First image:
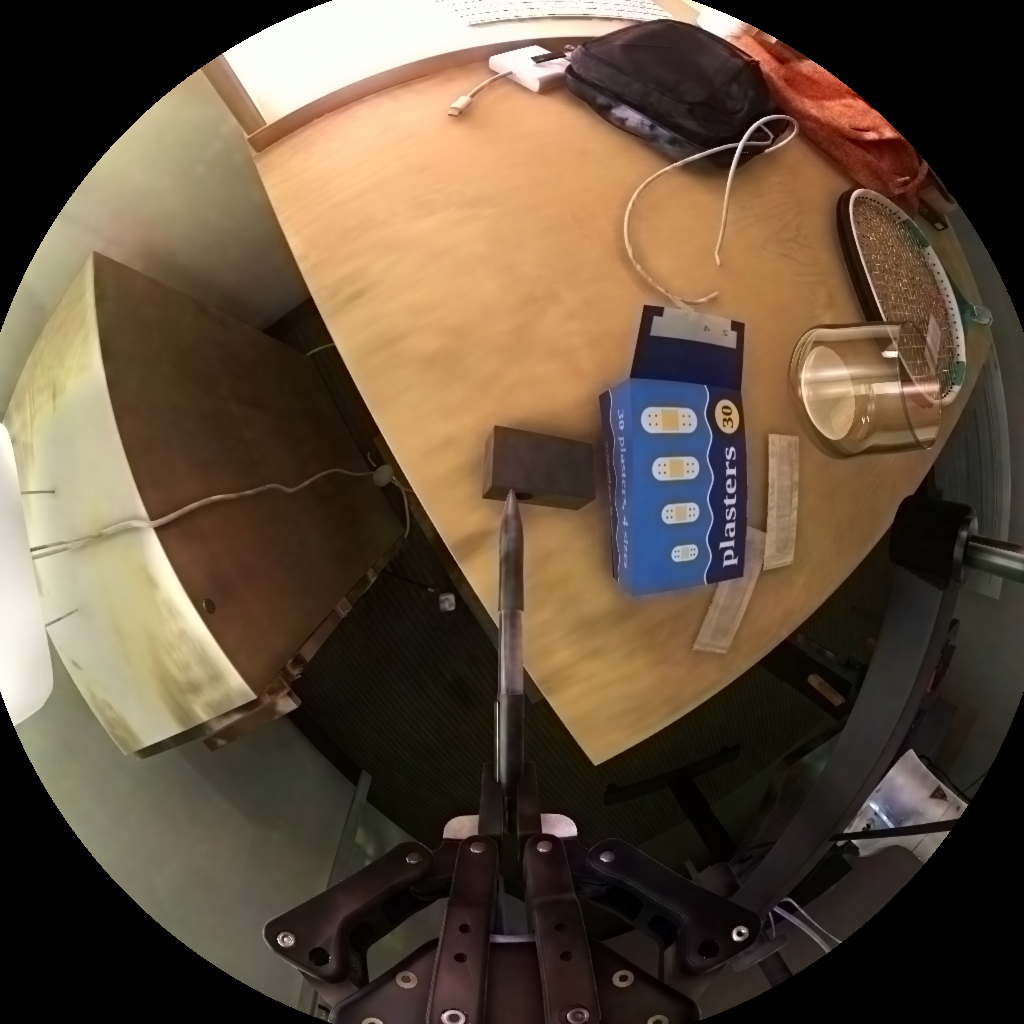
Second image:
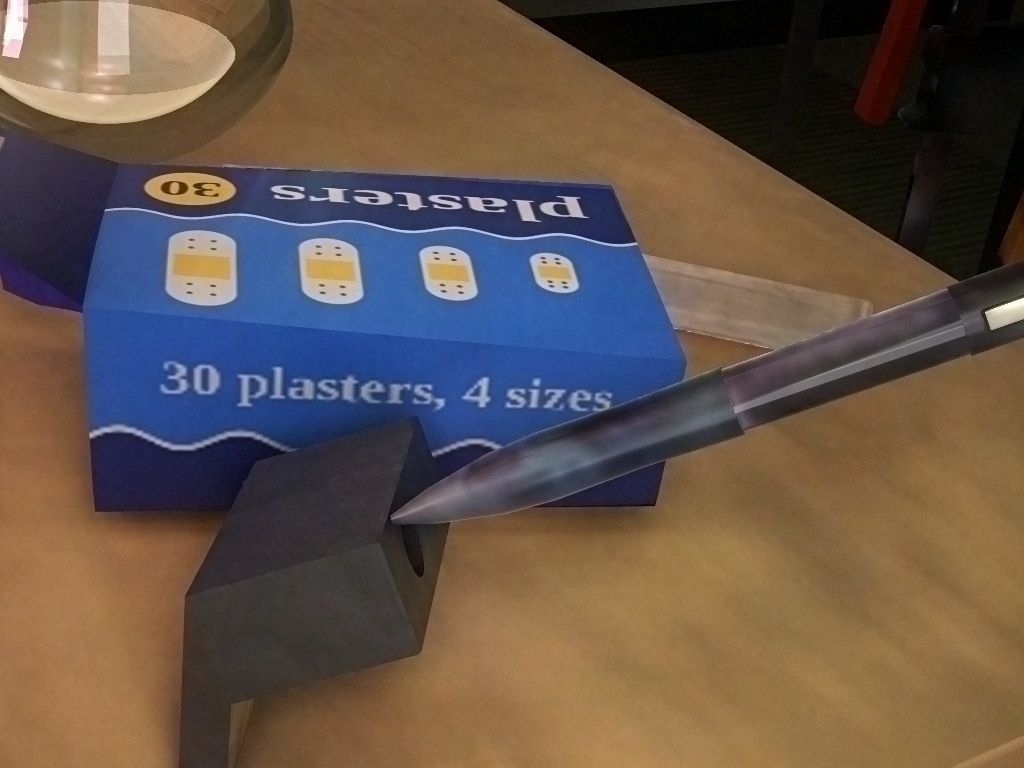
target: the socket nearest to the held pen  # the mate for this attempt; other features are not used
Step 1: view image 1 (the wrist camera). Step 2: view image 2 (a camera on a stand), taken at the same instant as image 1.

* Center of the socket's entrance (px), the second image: (412, 544)
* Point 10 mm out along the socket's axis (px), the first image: (522, 517)
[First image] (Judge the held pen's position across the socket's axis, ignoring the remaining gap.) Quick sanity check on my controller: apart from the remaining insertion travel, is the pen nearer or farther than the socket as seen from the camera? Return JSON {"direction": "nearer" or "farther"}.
{"direction": "nearer"}
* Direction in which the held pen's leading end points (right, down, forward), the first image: [0.00, -0.93, 0.36]
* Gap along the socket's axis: 0.001 m
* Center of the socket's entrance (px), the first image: (522, 496)
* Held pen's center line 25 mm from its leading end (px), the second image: (557, 462)
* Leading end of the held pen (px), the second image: (392, 519)
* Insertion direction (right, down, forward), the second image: [-0.95, 0.28, 0.16]
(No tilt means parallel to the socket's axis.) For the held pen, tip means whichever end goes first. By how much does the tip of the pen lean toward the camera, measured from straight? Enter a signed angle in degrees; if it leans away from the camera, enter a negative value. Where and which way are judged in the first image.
-3.6°
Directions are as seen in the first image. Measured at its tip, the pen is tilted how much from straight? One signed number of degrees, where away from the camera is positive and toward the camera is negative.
+3.6°
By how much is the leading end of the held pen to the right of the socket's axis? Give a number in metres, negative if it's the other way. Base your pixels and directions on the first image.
-0.005
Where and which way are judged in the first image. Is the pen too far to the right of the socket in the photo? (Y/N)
N
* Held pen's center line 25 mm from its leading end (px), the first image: (511, 547)
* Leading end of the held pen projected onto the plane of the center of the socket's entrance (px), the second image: (389, 520)
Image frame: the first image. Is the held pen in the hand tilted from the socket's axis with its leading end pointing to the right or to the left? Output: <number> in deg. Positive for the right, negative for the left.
-1.1
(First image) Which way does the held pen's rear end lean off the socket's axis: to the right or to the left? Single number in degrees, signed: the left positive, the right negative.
-1.1
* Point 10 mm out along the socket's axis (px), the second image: (477, 526)
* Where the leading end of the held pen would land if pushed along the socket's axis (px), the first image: (511, 488)
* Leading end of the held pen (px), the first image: (511, 489)
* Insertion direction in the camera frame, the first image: [0.02, -0.95, 0.30]
